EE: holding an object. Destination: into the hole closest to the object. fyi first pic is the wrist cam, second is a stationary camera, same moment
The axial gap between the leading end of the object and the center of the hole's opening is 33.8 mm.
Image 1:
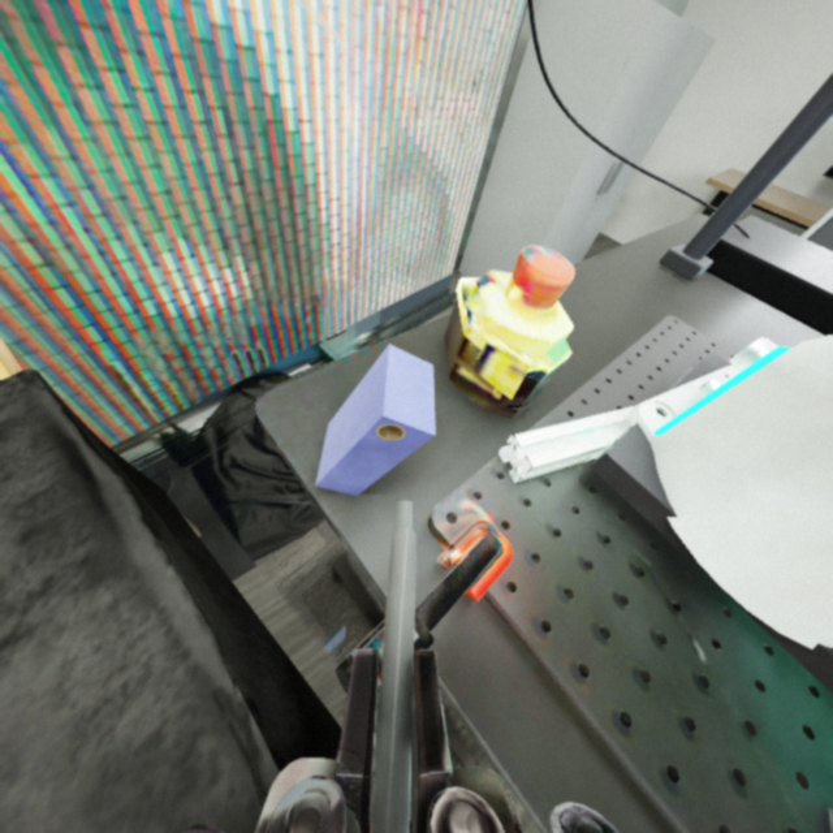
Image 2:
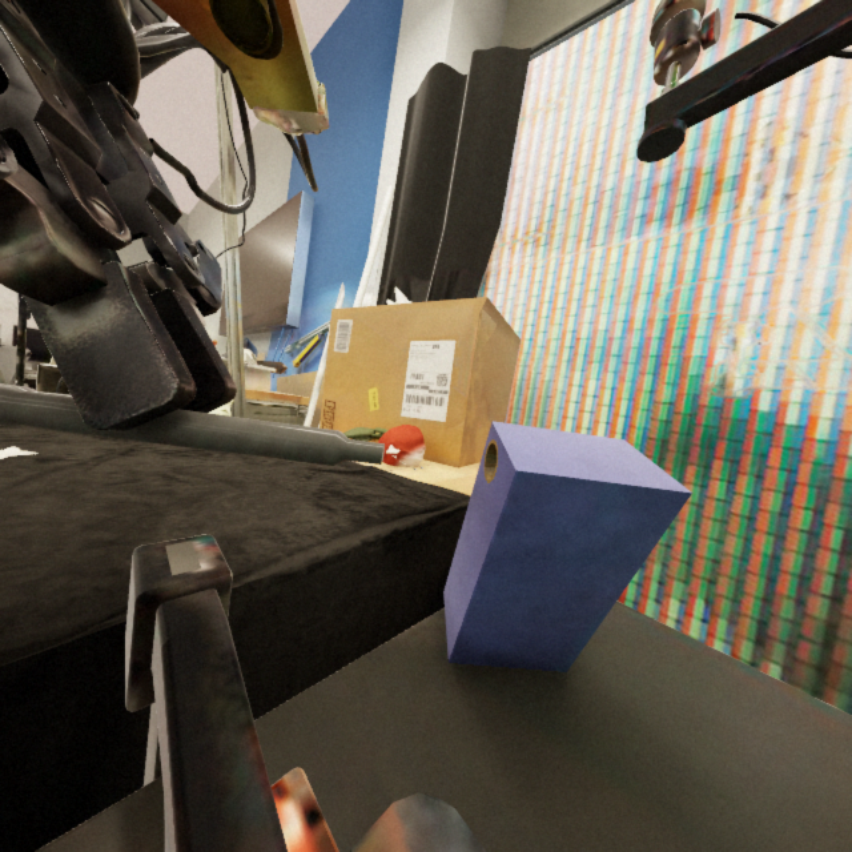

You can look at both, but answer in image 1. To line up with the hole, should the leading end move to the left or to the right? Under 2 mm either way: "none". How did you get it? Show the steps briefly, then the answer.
Leading end at (405, 503), hole at (390, 432)
Gap along the axis ≈ 33.8 mm
Pushed straight in, it lands at (407, 435)
Its miss has a component of 16.8 px to the right
Scale that way ≈ 2.1 px/mm
Offset = 16.8 / 2.1 = 8.0 mm
Answer: left
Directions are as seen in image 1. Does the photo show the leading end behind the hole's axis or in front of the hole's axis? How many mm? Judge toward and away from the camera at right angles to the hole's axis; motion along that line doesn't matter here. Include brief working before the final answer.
Image 1: leading end at (405, 503), hole at (390, 432)
Image 2: leading end at (383, 454), hole at (490, 461)
Let g be the gap along the axis, d the offset away from image 1's camera, and s the offset to the right in image 1
s ≈ 8.0 mm
In image 1 it looks 29.0 mm out along the axis: 0.83 g + 0.55 d - 0.02 s = 29.0
In image 2 it looks 2.0 mm across the axis (down is positive): 1.0 d + 0.03 s = 2.0
Solving: g = 34.0 mm, d = 1.8 mm
Answer: behind, 1.8 mm
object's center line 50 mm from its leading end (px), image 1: (398, 651)
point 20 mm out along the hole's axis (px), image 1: (388, 470)
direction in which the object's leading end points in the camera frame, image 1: [0.03, -0.80, 0.60]
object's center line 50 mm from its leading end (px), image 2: (200, 430)
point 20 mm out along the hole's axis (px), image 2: (429, 453)
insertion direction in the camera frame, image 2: [0.99, 0.14, 0.08]
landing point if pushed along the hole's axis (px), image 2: (498, 469)
